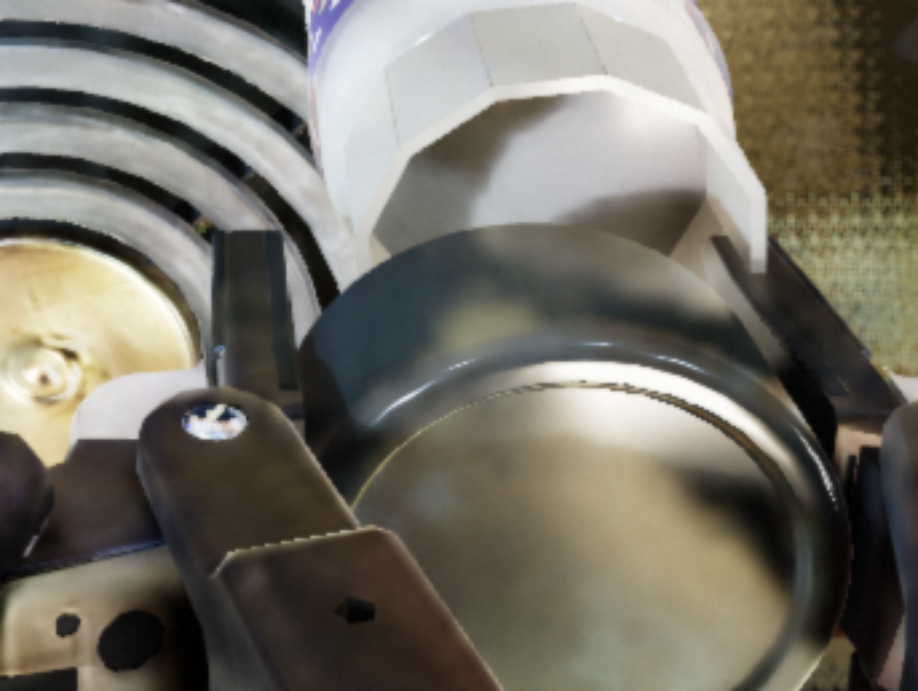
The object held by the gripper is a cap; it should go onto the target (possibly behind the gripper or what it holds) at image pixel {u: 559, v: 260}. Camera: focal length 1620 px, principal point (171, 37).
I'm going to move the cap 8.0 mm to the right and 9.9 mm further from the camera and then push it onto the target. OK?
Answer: Not yet. That move goes the wrong way. Tilt the cap's back end 3° to the left and 3° further from the camera, pivoting on its leading end. Move the cap 8.0 mm to the right and 9.9 mm nearer to the camera. Then push it straight on.
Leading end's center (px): (517, 432)
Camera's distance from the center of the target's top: 15.9 cm
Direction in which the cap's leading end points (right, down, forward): [0.02, -0.35, 0.94]
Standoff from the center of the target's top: 10.9 mm
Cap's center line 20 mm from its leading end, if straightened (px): (554, 589)
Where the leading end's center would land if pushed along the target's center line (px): (500, 362)
